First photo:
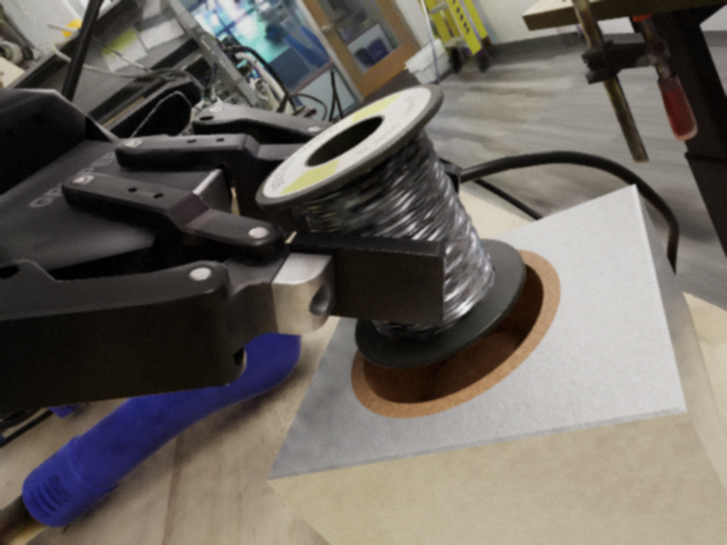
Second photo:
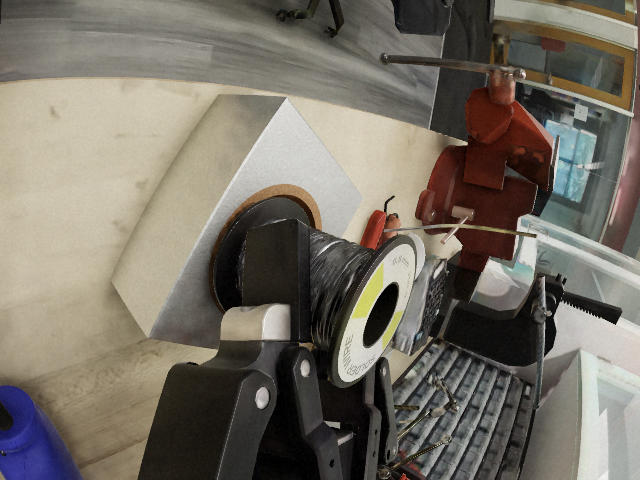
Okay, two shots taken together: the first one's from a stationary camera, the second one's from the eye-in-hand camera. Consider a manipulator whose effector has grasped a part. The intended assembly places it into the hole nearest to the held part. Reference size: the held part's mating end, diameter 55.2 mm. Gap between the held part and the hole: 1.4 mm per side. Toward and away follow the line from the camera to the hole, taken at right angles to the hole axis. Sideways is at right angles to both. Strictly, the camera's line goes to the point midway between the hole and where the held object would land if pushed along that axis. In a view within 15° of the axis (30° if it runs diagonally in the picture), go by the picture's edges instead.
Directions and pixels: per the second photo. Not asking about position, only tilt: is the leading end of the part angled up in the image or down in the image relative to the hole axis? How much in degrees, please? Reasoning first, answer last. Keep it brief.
Leading end at [266, 261]
50 mm back along its center line: [369, 310]
If it were straight, that would be at [365, 318]
The difference has a component of 9.0 px up in the image
At about 2.96 px/mm, that's 9.0 / 2.96 = 3.0 mm
Its tail end leans asin(3.0 / 50) = 3° that way, so its leading end points down in the image
So: 3° down

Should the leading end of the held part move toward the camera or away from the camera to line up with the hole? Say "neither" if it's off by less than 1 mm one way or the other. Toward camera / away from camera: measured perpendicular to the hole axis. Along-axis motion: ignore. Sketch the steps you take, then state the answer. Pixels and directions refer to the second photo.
The second photo: leading end at [266, 261], hole at [272, 257]
The first photo: leading end at [437, 300], hole at [447, 324]
Let g be the gap along the axis, d the offset away from the second photo's camera, and s the offset downward in the second photo
s ≈ 2.7 mm
In the second photo it looks -1.4 mm out along the axis: 0.77 g + 0.64 d - 0.01 s = -1.4
In the first photo it looks 7.5 mm out along the axis: 0.85 g - 0.45 d + 0.27 s = 7.5
Solving: g = 4.2 mm, d = -7.2 mm
So: Away
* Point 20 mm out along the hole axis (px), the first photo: [412, 272]
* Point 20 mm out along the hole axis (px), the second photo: [305, 276]
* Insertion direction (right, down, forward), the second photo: [-0.75, -0.35, 0.56]
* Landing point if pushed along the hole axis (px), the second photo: [260, 257]
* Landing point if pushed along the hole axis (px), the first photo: [443, 310]
